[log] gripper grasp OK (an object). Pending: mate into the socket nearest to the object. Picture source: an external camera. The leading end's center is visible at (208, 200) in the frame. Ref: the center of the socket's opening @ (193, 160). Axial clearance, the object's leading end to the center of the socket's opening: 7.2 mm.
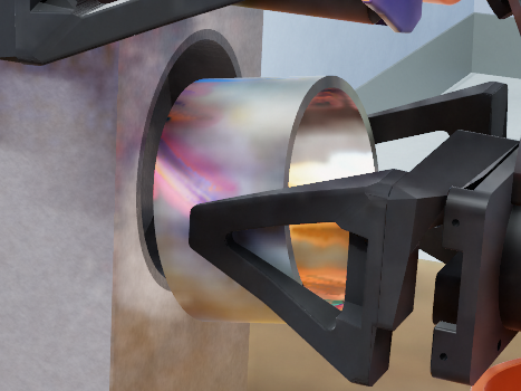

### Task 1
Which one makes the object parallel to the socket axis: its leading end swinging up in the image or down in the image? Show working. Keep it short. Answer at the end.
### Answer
Leading end at (208, 200)
10 mm back along its center line: (235, 200)
If it were straight, that would be at (235, 204)
The difference has a component of 4.0 px up in the image
At about 2.9 px/mm, that's 4.0 / 2.9 = 1.4 mm
Its tail end leans asin(1.4 / 10) = 8° that way, so its leading end points down in the image
So: up
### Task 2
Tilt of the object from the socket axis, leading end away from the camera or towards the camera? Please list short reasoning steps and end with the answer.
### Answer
If it were straight, the object would be seen about 67° from end-on
It's seen about 64° from end-on
Its tail end leans 67 - 64 = 3° towards the camera, so its leading end points away from the camera
So: away
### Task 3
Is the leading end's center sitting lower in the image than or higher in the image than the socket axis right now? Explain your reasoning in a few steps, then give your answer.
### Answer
Leading end at (208, 200), socket at (193, 160)
Gap along the axis ≈ 7.2 mm
Pushed straight in, it lands at (190, 197)
Its miss has a component of 36.6 px down in the image
Scale that way ≈ 2.88 px/mm
Offset = 36.6 / 2.88 = 12.7 mm
So: lower
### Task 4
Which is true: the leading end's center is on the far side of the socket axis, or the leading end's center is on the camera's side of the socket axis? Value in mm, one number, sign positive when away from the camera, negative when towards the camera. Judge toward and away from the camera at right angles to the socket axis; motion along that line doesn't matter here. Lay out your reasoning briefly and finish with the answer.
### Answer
Leading end at (208, 200), socket at (193, 160)
Gap along the axis ≈ 7.2 mm
Pushed straight in, it lands at (190, 197)
Its miss has a component of 1.7 px away from the camera
Scale that way ≈ 1.13 px/mm
Offset = 1.7 / 1.13 = 1.5 mm
So: +1.5
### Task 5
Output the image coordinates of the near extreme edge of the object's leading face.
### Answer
(153, 193)
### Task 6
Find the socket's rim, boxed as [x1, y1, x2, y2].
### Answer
[140, 39, 242, 281]
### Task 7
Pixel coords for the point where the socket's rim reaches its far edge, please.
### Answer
(238, 168)
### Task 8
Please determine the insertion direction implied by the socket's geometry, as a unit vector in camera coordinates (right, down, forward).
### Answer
[-0.91, -0.14, 0.38]
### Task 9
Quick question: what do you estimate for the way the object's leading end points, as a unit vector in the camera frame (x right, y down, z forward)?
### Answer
[-0.90, 0.00, 0.43]
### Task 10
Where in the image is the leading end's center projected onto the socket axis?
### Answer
(212, 163)
